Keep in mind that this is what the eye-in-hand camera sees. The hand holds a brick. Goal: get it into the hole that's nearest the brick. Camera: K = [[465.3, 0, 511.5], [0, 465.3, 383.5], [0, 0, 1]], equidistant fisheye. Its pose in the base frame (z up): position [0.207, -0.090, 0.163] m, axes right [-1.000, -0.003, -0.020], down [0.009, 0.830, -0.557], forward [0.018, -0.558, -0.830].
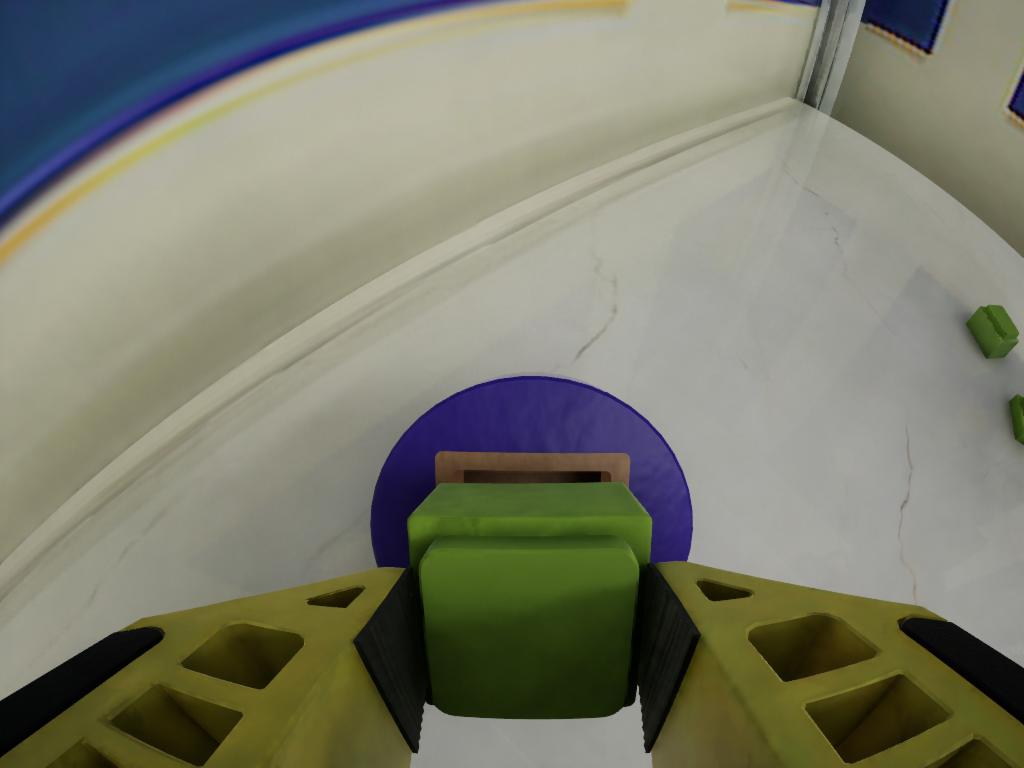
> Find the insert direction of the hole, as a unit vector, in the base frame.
[-0.03, -0.61, -0.79]
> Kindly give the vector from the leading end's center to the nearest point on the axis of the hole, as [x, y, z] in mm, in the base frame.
[0.1, 3.1, -2.4]
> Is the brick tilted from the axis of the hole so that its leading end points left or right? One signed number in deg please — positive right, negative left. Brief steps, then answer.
Leading end at (531, 570)
20 mm back along its center line: (529, 629)
If it were straight, that would be at (530, 635)
The difference has a component of 1.4 px left
At about 7.51 px/mm, that's 1.4 / 7.51 = 0.2 mm
Its back end leans asin(0.2 / 20) = 1° that way, so its leading end points right
Answer: 1
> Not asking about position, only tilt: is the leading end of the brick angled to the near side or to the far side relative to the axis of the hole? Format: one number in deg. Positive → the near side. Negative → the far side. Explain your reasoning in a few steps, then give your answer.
Leading end at (531, 570)
20 mm back along its center line: (529, 629)
If it were straight, that would be at (530, 635)
The difference has a component of 6.4 px to the near side
At about 5.9 px/mm, that's 6.4 / 5.9 = 1.1 mm
Its back end leans asin(1.1 / 20) = 3° that way, so its leading end points to the far side
Answer: -3
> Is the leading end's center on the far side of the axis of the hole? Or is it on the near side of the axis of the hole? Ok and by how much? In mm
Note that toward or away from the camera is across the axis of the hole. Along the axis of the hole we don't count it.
4.0 mm to the near side
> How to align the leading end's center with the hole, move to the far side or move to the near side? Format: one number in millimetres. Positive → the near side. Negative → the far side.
-4.0
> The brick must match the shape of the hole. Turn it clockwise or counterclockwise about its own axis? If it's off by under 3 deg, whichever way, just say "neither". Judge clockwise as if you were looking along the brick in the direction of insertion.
neither
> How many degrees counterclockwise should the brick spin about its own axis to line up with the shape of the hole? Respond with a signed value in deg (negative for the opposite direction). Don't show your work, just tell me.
-1
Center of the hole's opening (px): (531, 544)
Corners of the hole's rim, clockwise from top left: (453, 469), (611, 471), (602, 607), (457, 605)
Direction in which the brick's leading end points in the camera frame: [0.05, -0.02, 1.00]
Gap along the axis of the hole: 20.8 mm
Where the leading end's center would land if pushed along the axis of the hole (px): (532, 527)
